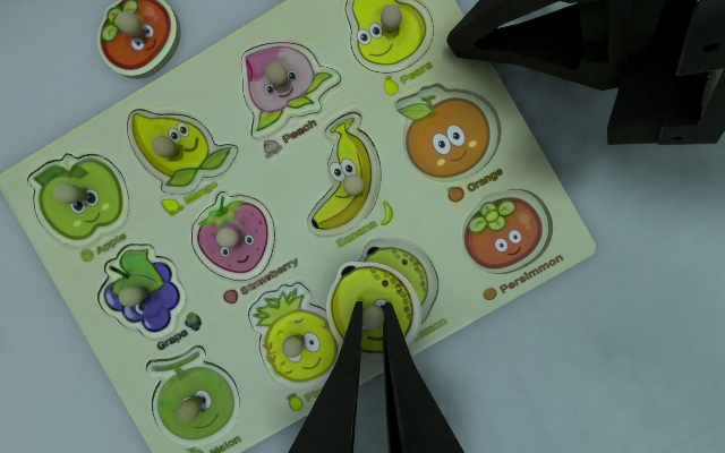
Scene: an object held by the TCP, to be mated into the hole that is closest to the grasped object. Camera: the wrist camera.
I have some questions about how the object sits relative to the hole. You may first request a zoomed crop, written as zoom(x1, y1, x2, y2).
zoom(240, 140, 480, 380)
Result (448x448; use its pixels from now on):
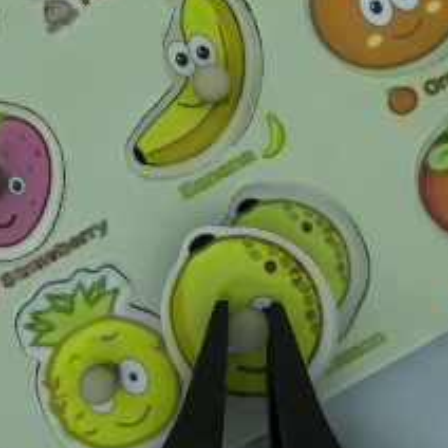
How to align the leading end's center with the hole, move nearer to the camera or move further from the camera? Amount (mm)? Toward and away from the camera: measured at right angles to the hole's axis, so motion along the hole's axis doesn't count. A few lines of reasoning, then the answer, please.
Leading end at [248, 315], hole at [289, 266]
Gap along the axis ≈ 14.7 mm
Pushed straight in, it lands at [246, 299]
Its miss has a component of 22.3 px further from the camera
Scale that way ≈ 3.09 px/mm
Offset = 22.3 / 3.09 = 7.2 mm
So: 7.2 mm nearer
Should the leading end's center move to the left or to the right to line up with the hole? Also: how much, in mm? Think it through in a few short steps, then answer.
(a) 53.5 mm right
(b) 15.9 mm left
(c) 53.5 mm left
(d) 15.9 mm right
Leading end at [248, 315], hole at [289, 266]
Gap along the axis ≈ 14.7 mm
Pushed straight in, it lands at [246, 299]
Its miss has a component of 49.4 px to the left
Scale that way ≈ 3.1 px/mm
Offset = 49.4 / 3.1 = 15.9 mm
So: d
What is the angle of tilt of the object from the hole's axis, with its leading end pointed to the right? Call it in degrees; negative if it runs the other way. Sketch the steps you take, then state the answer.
Leading end at [248, 315]
10 mm back along its center line: [249, 325]
If it were straight, that would be at [248, 328]
The difference has a component of 0.8 px to the right
At about 3.71 px/mm, that's 0.8 / 3.71 = 0.2 mm
Its tail end leans asin(0.2 / 10) = 1° that way, so its leading end points to the left
So: -1
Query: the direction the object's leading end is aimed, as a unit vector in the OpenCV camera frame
[0.02, 0.07, 1.00]
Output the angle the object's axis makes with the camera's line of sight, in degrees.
15
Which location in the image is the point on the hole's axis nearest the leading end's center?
[295, 279]
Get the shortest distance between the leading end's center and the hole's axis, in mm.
17.5
